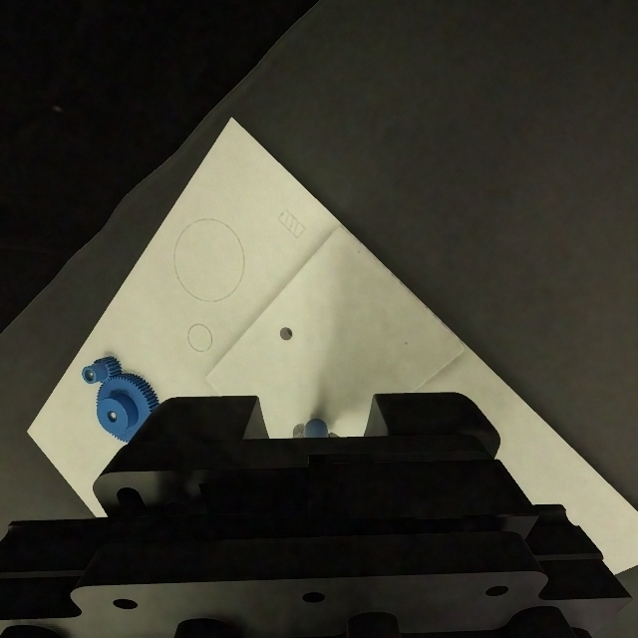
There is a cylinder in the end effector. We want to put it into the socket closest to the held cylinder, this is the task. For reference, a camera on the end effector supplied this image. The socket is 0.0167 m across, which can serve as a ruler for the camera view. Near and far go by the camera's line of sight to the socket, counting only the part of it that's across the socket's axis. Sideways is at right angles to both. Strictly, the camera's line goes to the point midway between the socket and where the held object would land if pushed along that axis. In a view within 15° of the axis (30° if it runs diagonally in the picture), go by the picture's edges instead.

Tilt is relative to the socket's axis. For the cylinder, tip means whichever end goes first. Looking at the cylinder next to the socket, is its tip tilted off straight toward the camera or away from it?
Its tip is tilted off away from the camera.
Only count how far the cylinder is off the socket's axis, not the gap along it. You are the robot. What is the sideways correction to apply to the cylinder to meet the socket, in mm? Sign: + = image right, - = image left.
-6 mm
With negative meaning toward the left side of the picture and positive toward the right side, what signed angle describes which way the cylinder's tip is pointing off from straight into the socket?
-11°
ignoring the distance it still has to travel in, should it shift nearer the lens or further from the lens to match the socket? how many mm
further from the lens, 10 mm
